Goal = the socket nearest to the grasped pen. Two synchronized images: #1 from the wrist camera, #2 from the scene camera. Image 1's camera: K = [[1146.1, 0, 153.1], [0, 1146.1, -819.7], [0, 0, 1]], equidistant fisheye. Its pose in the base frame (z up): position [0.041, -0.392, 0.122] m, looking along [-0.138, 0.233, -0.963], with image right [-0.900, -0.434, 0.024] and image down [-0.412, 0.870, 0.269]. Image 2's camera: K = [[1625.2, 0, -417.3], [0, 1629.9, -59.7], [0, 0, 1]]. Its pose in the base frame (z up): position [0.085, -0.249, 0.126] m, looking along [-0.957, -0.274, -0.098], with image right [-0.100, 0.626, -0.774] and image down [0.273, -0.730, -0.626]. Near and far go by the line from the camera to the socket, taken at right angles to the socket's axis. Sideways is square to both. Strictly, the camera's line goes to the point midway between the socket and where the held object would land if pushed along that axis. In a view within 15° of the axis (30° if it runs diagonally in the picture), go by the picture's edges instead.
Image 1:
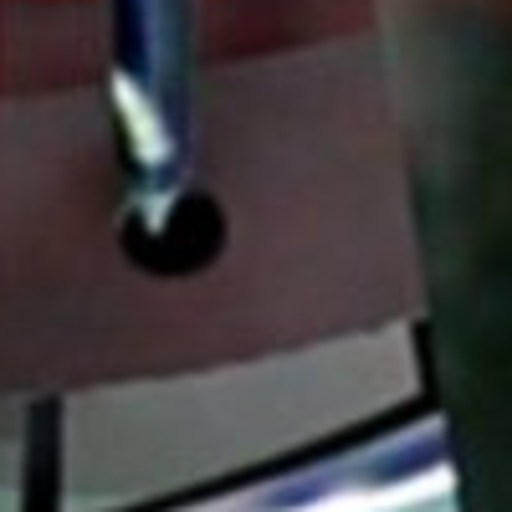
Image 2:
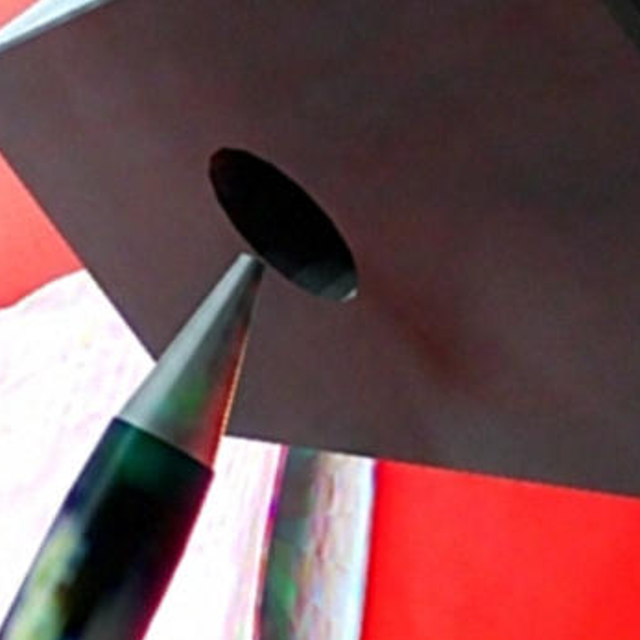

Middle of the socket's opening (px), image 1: [170, 228]
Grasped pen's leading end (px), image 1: [154, 227]
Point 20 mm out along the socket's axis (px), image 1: [172, 215]
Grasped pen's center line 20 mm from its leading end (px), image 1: [153, 142]
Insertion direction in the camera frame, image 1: [0.01, 0.84, 0.55]
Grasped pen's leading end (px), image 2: [253, 259]
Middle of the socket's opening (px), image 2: [280, 224]
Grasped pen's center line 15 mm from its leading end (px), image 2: [156, 457]
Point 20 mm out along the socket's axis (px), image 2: [67, 397]
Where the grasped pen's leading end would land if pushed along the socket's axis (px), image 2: [296, 225]
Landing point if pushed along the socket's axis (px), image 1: [154, 229]
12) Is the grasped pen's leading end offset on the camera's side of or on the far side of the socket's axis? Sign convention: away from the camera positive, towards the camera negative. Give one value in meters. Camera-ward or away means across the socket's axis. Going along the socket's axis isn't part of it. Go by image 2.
-0.0018
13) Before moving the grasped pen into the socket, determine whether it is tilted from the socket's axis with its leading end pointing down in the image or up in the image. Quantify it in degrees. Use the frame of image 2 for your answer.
Up, 23°
